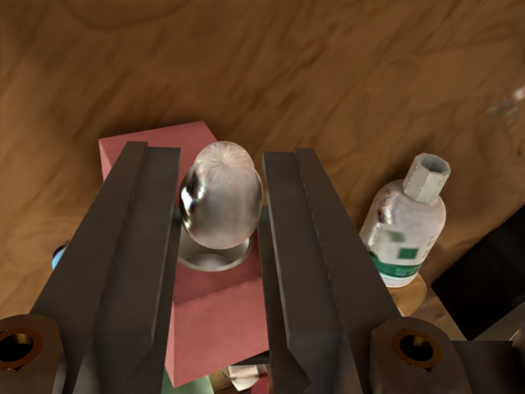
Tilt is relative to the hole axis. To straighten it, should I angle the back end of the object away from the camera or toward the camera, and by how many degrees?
Away from the camera, 26.7 degrees

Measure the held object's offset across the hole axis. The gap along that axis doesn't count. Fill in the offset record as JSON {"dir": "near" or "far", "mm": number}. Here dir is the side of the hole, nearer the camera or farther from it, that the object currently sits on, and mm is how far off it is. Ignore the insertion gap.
{"dir": "near", "mm": 1.4}

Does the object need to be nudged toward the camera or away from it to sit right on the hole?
Away from it

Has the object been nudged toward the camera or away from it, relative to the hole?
Toward it

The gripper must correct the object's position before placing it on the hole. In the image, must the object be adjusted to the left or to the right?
To the left

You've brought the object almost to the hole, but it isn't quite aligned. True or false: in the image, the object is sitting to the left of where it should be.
False
